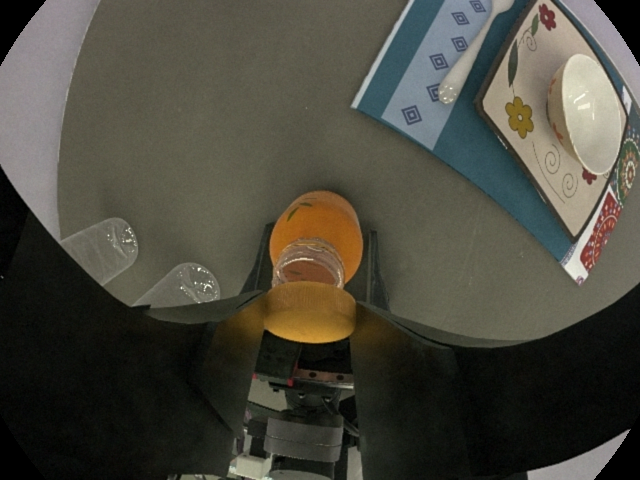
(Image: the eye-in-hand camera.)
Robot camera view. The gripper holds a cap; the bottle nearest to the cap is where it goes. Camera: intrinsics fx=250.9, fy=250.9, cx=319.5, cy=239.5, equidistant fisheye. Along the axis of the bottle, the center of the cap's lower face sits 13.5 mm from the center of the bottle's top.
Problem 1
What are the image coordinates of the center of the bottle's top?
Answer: (305, 289)
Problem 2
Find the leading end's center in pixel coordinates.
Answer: (310, 304)
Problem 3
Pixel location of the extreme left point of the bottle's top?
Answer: (271, 281)
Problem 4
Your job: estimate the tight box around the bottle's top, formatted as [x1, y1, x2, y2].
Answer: [271, 257, 340, 316]
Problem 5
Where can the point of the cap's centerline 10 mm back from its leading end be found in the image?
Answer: (308, 325)
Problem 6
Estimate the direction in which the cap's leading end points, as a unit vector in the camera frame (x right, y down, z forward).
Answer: [0.05, -0.75, 0.66]
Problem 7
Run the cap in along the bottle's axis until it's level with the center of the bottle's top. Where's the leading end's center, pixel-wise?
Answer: (313, 289)
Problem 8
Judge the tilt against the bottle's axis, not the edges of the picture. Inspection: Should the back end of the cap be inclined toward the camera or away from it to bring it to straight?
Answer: The back end should be inclined 27° toward the camera.
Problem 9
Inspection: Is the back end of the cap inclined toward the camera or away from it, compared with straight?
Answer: The back end is inclined 27° away from the camera.
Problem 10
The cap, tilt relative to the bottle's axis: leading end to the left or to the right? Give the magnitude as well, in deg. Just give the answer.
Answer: left, 7°
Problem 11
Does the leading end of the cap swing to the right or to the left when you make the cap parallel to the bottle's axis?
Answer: right
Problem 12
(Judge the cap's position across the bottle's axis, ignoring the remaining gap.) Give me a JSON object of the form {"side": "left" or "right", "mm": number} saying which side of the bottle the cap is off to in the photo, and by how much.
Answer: {"side": "right", "mm": 3.7}
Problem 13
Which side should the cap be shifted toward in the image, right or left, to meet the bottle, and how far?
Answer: Left, 3.7 mm
